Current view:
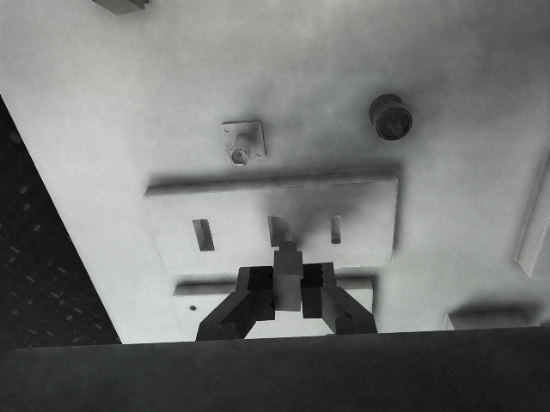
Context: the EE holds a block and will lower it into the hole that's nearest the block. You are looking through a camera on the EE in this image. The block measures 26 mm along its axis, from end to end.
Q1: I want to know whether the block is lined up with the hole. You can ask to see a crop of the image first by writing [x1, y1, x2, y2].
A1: [210, 200, 340, 330]
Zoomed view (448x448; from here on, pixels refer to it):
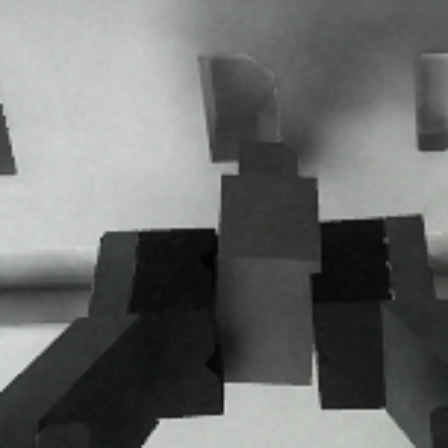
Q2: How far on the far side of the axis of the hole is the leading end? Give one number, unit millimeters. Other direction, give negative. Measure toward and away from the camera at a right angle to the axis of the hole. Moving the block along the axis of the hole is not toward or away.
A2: 8
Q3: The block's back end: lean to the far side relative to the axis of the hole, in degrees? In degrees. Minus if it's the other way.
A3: -1
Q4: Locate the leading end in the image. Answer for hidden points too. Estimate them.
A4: x=266, y=189
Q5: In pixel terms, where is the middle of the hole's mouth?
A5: x=240, y=109
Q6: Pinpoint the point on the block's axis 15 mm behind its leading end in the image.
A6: x=266, y=263
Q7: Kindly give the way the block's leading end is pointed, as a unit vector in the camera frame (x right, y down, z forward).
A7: [0.03, -0.53, 0.85]
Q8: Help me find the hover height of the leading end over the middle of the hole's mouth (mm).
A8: 7
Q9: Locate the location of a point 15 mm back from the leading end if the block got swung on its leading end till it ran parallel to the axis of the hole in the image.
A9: x=263, y=264
